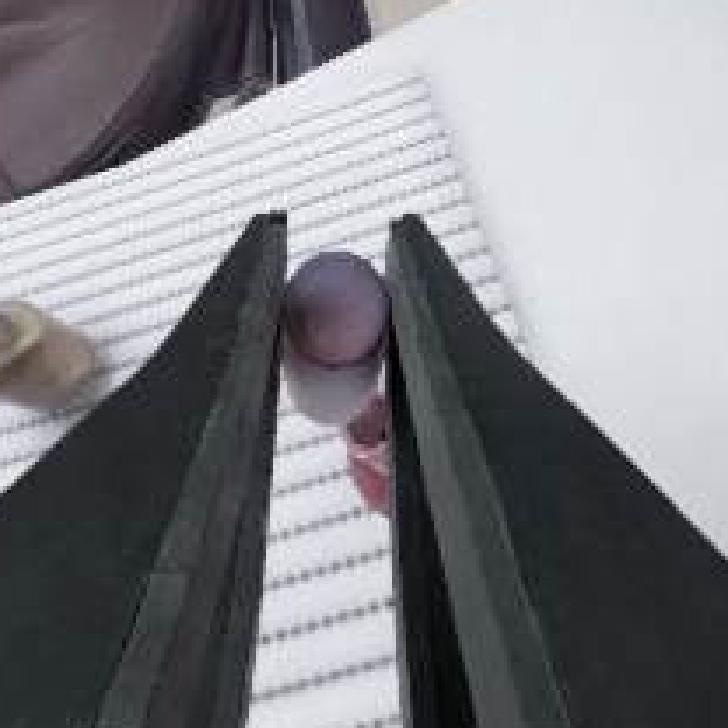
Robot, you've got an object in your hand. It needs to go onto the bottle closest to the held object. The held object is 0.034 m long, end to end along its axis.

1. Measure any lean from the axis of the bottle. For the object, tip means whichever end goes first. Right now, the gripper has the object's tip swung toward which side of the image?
Left
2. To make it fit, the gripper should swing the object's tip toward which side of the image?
Right
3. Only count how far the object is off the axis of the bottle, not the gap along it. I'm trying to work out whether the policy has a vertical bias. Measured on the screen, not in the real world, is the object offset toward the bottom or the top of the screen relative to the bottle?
Top
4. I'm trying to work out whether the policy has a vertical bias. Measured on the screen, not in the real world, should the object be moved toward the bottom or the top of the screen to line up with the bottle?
Bottom
